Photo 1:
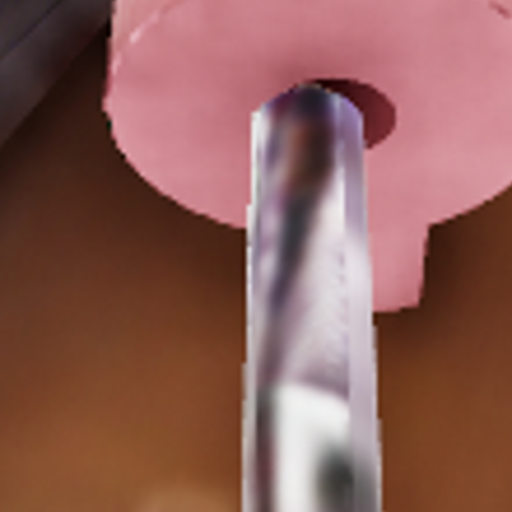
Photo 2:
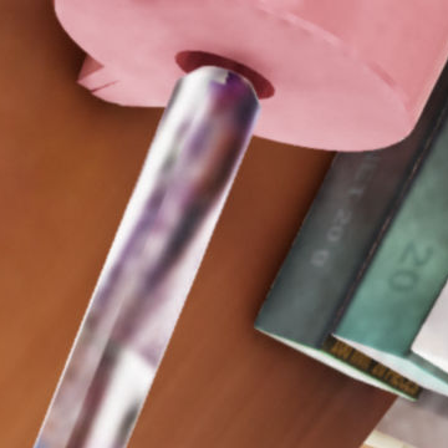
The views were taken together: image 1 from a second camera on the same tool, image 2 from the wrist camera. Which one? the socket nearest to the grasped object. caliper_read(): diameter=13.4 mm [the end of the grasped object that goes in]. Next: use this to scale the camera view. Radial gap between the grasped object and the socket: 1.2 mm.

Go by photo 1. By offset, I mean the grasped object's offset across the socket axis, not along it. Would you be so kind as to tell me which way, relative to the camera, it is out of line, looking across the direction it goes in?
Toward the camera
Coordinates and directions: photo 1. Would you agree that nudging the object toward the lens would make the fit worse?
Yes
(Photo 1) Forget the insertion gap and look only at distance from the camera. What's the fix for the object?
Move it away from the camera.
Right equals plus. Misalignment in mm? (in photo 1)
-3.0 mm
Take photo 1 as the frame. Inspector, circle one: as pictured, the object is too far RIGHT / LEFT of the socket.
Left
